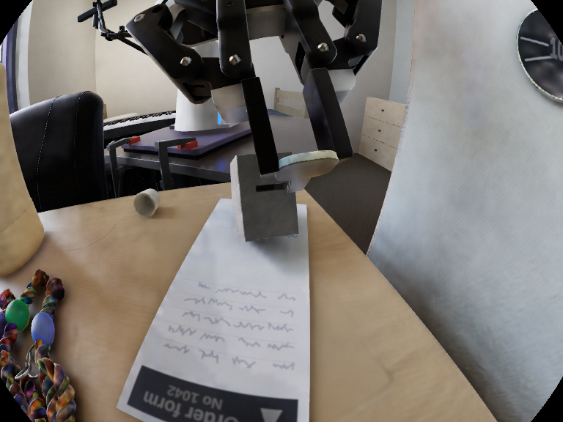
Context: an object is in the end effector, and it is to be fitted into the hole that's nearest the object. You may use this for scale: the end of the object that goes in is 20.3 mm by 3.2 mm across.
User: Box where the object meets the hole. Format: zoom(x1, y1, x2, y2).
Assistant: zoom(240, 100, 420, 280)
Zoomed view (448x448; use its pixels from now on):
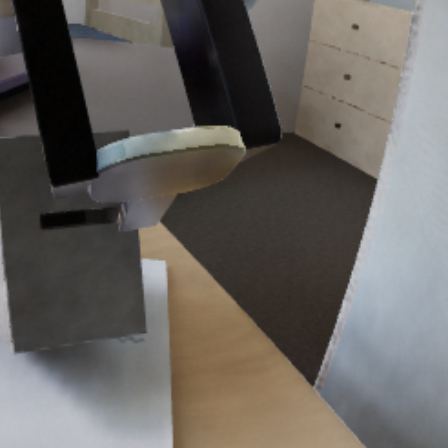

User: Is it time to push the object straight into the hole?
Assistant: No. Tilt the object's tail end 12 degrees down in the image and 16 degrees away from the camera, pivoting on its leading end. Roll it 3 degrees clockwise, as seen from its tail end. Move the object 1.6 mm up in the image and 5.7 mm toward the camera. Then push it straight in.

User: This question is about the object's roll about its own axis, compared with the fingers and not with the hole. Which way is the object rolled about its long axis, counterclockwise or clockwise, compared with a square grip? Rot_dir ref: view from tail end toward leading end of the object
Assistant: Clockwise

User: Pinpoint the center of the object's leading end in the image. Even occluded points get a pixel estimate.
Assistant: [136, 222]

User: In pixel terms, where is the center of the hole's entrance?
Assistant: [79, 218]

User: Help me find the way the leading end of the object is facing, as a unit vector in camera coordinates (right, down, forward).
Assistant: [-0.03, 0.10, 0.99]

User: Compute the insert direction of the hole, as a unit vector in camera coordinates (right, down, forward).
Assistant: [-0.31, -0.08, 0.95]

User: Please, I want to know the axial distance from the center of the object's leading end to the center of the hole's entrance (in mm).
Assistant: 27.1

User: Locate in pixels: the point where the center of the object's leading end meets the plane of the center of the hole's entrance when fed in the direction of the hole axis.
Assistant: [100, 223]
